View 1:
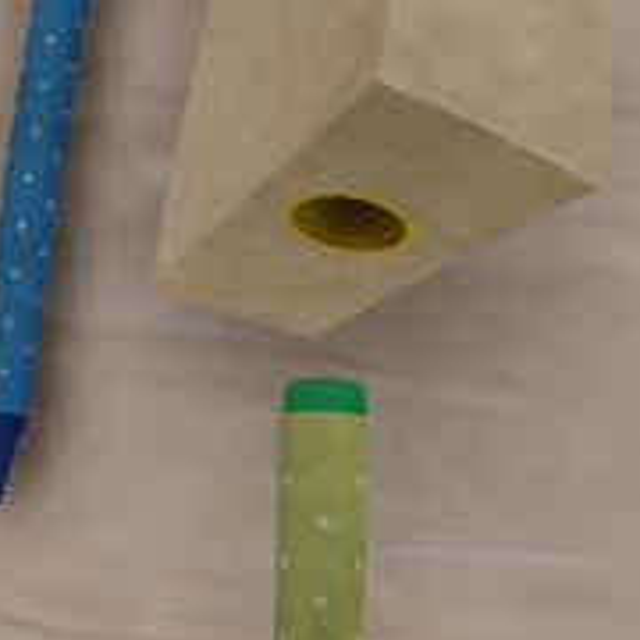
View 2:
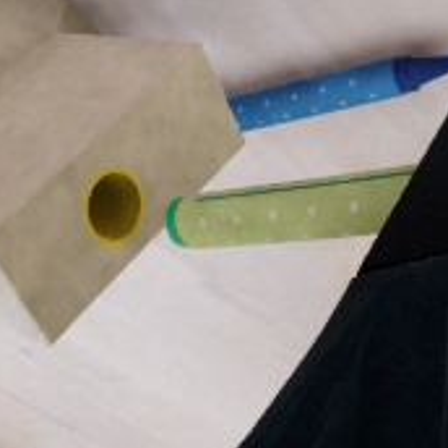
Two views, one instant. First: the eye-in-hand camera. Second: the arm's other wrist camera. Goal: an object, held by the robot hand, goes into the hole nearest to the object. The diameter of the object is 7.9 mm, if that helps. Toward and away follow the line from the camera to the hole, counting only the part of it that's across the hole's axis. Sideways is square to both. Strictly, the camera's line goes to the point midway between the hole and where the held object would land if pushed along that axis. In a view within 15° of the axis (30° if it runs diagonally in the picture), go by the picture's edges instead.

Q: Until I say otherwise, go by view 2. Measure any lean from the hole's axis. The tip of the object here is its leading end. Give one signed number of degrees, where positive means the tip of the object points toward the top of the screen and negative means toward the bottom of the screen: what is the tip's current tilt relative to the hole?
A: -11.4
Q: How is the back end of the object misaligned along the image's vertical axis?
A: Tilted up
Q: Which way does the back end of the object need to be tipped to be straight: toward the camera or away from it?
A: The back end needs to be tipped away from the camera.
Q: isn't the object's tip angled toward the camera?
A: no
